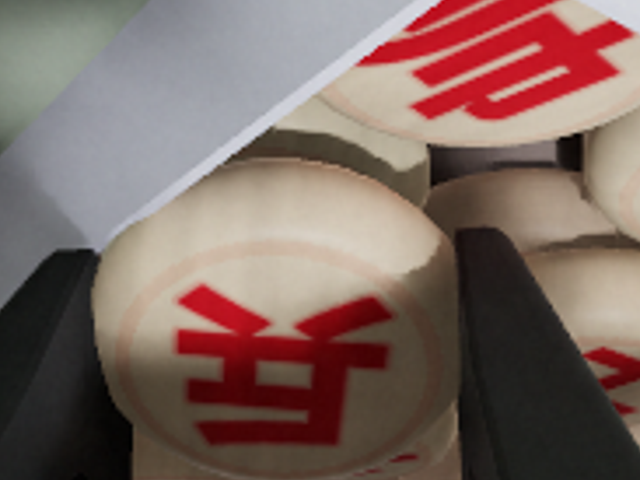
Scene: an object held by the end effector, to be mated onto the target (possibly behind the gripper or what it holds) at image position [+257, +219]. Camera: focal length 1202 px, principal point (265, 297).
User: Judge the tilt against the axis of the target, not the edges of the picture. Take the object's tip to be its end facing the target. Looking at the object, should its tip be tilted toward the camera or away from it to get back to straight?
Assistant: toward
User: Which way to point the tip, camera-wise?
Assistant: Toward the camera.
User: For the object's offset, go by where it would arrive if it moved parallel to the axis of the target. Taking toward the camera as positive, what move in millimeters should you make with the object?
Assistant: -4.5 mm
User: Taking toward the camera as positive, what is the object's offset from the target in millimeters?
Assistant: 4.5 mm
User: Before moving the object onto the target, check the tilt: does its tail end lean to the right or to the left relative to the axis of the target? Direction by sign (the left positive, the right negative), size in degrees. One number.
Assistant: 1
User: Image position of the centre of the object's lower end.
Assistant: (283, 294)
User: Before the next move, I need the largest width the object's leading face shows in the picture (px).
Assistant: 350
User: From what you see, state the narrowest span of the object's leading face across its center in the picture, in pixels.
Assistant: 267
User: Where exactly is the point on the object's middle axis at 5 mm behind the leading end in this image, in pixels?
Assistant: (280, 341)
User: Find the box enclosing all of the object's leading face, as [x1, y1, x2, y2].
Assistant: [110, 146, 459, 416]
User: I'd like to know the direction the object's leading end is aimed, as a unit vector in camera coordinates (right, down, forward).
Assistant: [0.06, -0.65, 0.76]
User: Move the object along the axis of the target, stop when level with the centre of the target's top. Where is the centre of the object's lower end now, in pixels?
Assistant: (288, 194)
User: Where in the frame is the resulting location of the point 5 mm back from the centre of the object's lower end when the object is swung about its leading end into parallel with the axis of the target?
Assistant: (280, 359)
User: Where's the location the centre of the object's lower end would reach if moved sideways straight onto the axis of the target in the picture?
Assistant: (251, 315)
